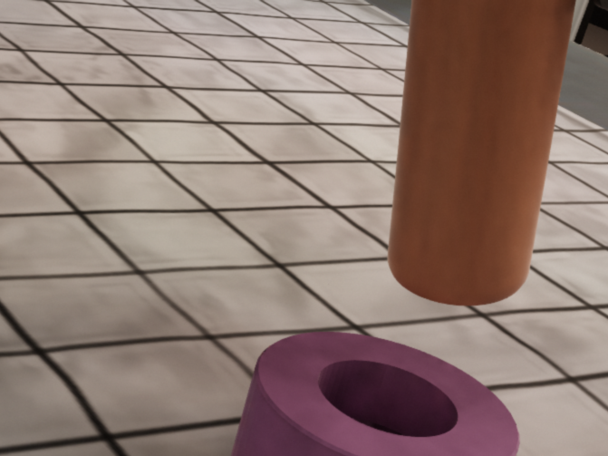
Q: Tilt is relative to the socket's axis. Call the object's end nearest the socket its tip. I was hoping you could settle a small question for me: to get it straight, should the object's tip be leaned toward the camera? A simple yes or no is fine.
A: Yes
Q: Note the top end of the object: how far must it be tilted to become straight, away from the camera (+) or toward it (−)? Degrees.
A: 12°
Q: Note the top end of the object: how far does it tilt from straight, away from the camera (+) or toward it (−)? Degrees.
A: -12°
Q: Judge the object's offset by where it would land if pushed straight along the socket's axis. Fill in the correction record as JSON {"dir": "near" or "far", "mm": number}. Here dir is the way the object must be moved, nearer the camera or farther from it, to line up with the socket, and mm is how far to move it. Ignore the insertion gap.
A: {"dir": "near", "mm": 7.3}
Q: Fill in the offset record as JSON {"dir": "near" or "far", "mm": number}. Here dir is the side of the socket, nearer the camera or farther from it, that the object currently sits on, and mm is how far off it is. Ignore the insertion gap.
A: {"dir": "far", "mm": 7.3}
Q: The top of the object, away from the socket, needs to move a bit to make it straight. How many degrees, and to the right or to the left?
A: 9° to the right
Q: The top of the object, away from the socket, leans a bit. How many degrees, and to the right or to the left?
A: 9° to the left
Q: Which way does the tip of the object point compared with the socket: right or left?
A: Right
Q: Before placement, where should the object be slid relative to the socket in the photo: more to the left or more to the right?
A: It should be slid more to the left.
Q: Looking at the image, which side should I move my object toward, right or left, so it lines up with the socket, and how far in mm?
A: Left, 4.6 mm
